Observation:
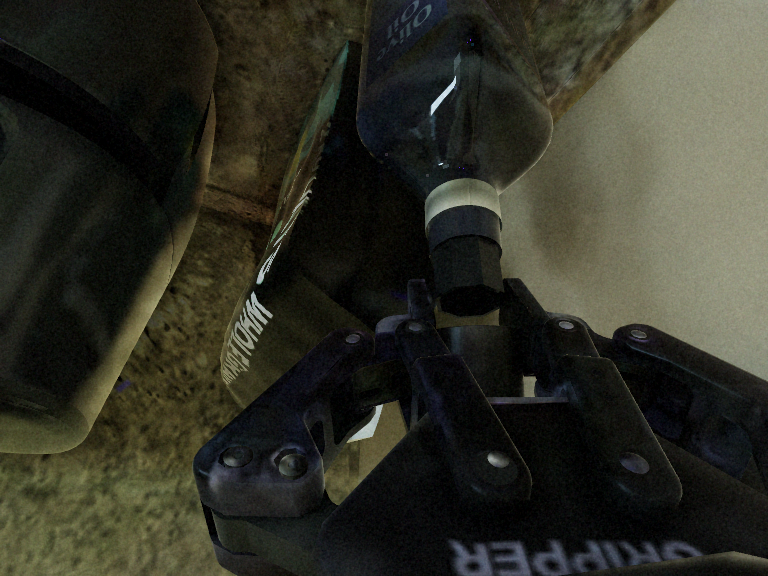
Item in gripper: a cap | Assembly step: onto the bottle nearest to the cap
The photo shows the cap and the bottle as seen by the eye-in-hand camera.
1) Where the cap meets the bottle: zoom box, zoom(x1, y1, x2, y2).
zoom(410, 260, 550, 400)
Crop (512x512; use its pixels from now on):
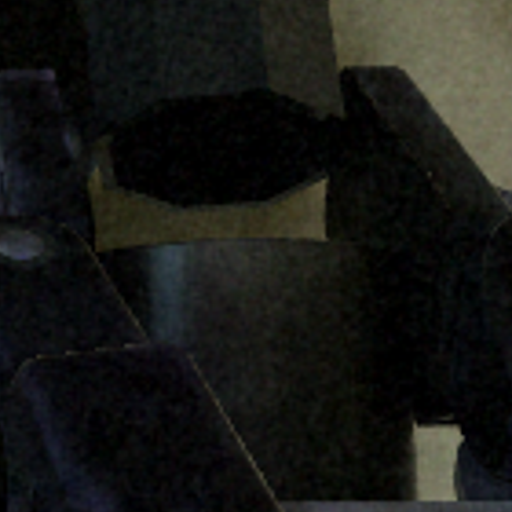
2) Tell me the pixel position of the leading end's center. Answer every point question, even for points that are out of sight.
[230, 263]
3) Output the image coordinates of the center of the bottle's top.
[219, 156]
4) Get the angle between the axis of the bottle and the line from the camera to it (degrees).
61.5
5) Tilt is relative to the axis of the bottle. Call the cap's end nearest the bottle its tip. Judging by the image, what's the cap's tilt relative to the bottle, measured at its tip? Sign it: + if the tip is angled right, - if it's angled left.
2.6°
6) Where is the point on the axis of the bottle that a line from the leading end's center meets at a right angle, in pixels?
[230, 267]
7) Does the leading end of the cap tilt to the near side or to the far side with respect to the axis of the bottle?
near side
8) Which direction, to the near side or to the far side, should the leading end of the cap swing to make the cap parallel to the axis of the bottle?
far side
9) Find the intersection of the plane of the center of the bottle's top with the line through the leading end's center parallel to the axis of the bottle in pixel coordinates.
[219, 151]
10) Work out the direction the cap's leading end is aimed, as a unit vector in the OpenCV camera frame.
[0.00, -0.97, 0.25]
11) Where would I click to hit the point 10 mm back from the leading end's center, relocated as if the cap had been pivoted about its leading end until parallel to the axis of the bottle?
[240, 359]
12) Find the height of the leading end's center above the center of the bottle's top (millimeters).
12.6
